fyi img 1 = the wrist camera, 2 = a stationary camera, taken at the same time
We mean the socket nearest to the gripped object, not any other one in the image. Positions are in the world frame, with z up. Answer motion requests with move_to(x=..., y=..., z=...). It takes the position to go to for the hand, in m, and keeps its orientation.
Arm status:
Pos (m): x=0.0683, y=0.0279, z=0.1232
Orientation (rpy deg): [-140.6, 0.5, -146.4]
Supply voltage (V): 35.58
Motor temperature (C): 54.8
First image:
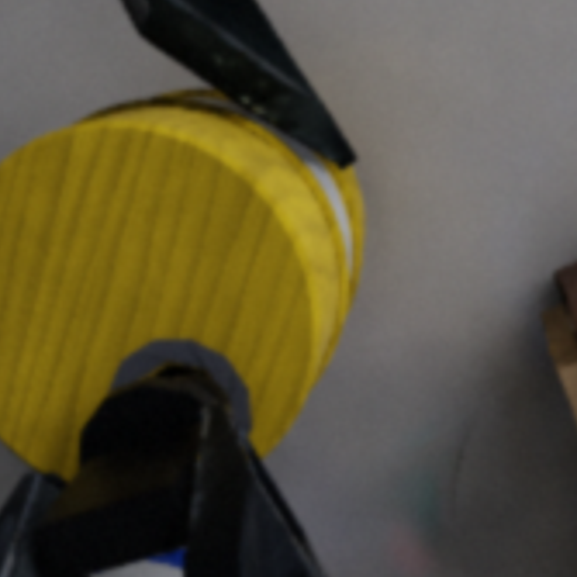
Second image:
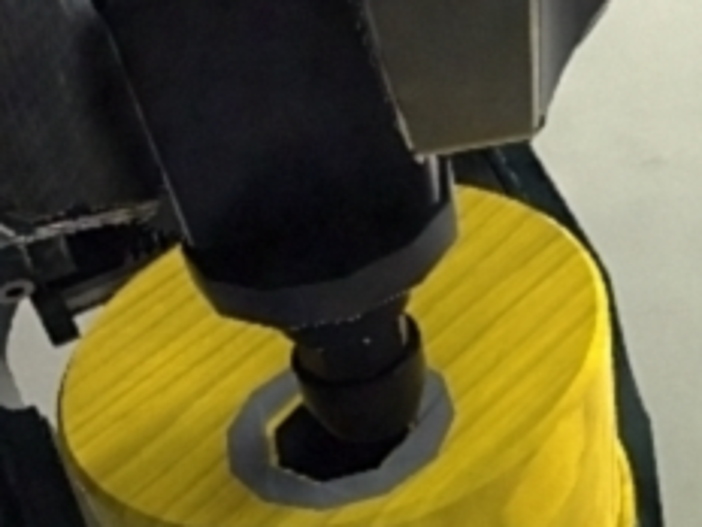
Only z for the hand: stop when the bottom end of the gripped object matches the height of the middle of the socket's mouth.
move_to(x=0.0683, y=0.0279, z=0.1219)
